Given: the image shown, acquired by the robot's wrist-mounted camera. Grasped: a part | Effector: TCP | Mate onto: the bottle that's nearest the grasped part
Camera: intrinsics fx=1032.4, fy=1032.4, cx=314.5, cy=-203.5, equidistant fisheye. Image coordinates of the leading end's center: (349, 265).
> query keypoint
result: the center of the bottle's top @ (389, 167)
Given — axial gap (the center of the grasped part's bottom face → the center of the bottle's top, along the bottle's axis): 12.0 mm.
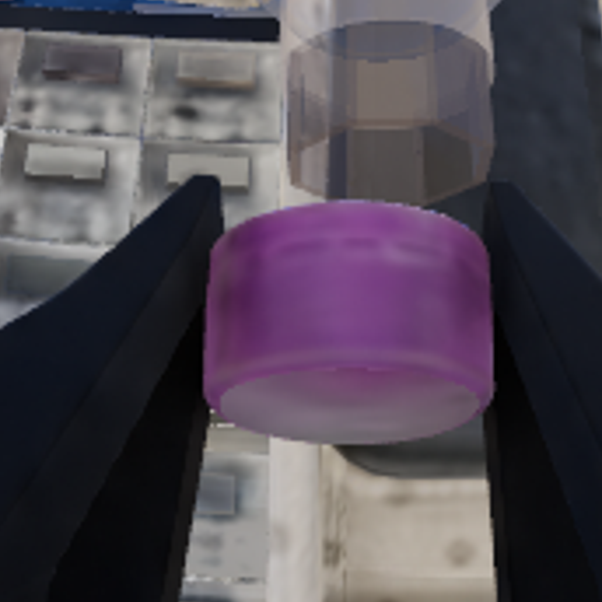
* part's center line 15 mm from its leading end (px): (348, 392)
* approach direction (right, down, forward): [0.01, -0.69, 0.72]
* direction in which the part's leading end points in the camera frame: [0.02, -0.62, 0.79]
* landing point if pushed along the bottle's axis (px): (348, 168)
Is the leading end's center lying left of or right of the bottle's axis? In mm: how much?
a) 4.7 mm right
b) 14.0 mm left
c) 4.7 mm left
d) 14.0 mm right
c
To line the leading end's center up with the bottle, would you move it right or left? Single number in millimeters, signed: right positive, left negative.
+4.7
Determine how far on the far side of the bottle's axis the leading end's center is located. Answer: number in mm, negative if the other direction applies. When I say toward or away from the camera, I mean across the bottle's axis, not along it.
+0.1
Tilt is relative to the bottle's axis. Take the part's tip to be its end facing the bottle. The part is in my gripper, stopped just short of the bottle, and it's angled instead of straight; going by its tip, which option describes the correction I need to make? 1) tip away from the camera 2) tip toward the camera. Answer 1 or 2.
2
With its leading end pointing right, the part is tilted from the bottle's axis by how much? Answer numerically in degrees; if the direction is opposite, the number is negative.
0
